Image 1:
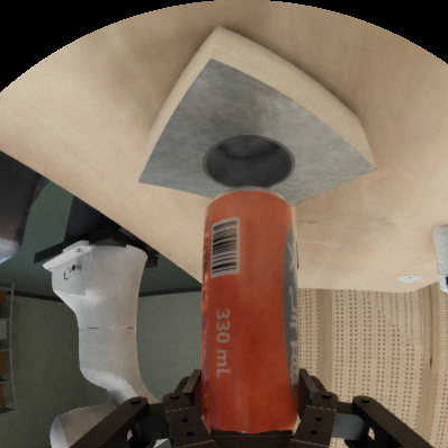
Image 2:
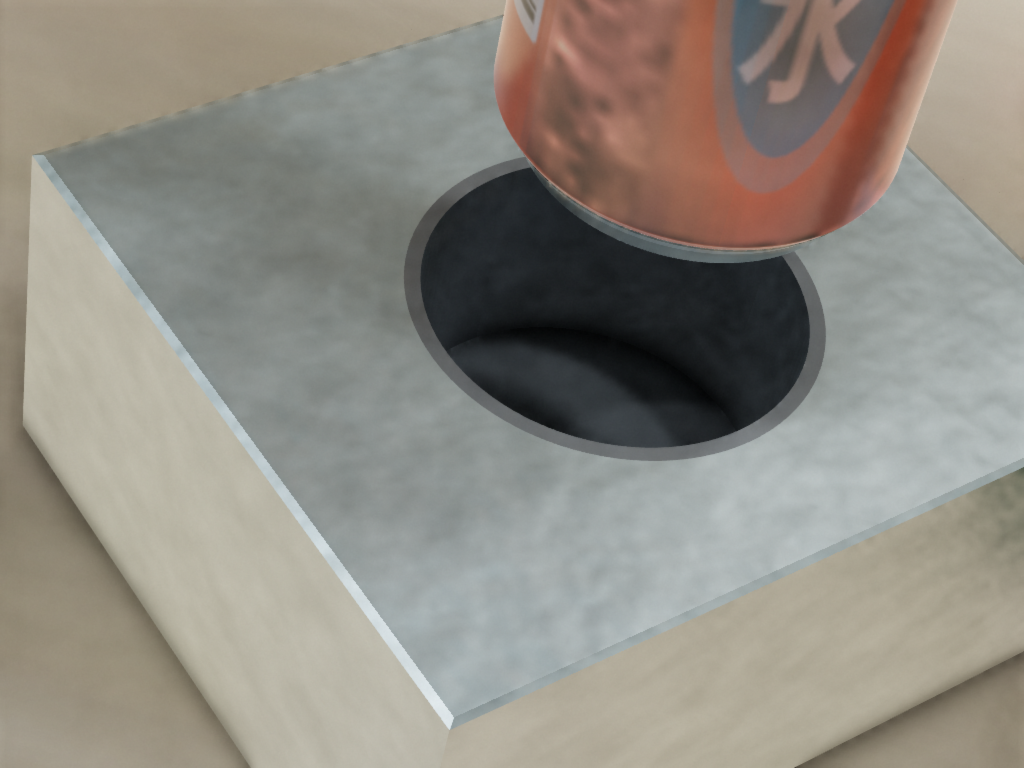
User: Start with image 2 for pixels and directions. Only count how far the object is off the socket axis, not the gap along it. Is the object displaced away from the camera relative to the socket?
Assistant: No

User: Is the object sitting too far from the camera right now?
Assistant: No

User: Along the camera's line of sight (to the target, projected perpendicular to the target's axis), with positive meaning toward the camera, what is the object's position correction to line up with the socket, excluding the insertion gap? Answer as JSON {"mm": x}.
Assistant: {"mm": -1}

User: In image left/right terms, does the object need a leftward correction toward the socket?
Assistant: Yes
